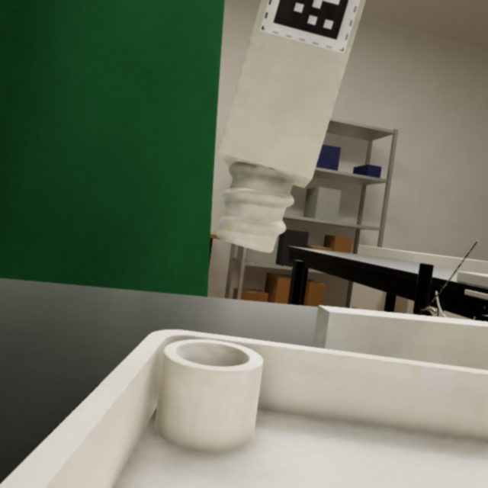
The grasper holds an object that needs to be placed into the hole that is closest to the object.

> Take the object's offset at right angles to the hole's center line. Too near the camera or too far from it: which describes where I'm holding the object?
Too far from it.

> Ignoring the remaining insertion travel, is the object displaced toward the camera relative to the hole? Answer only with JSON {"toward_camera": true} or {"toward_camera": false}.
{"toward_camera": false}

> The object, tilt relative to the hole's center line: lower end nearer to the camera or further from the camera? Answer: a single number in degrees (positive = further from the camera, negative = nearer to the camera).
1.3

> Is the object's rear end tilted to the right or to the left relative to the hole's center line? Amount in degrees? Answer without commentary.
right, 9.0 deg
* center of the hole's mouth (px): [212, 353]
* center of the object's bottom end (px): [243, 245]
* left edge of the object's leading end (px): [215, 236]
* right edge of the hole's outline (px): [249, 357]
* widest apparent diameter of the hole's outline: 73 px
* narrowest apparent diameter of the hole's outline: 22 px
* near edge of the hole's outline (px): [210, 365]
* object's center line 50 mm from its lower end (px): [285, 102]
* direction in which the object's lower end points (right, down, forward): [-0.28, 0.96, 0.06]
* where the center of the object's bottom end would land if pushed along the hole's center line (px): [230, 349]
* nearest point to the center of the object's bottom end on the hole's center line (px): [226, 243]
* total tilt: 9.1 deg
